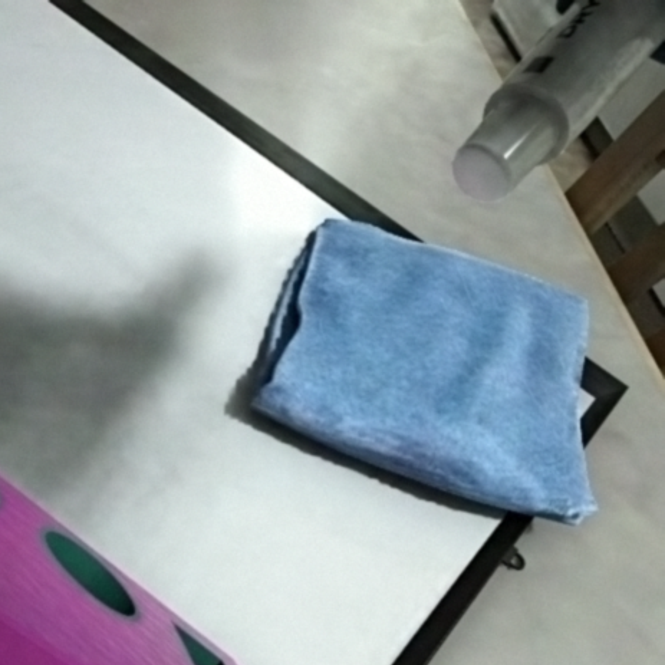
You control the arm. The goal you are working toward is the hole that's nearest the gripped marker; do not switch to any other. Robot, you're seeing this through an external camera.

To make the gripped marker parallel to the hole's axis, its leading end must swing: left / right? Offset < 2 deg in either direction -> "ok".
ok
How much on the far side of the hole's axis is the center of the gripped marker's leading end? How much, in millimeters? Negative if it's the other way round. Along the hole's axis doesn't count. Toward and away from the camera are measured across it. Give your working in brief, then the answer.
Leading end at (478, 177), hole at (91, 572)
Gap along the axis ≈ 107.7 mm
Pushed straight in, it lands at (99, 582)
Its miss has a component of 1.7 px towards the camera
Scale that way ≈ 1.3 px/mm
Offset = 1.7 / 1.3 = 1.3 mm
Answer: -1.3
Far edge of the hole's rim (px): (100, 563)
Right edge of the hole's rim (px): (134, 613)
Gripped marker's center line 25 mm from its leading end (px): (558, 88)
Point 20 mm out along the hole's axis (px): (163, 495)
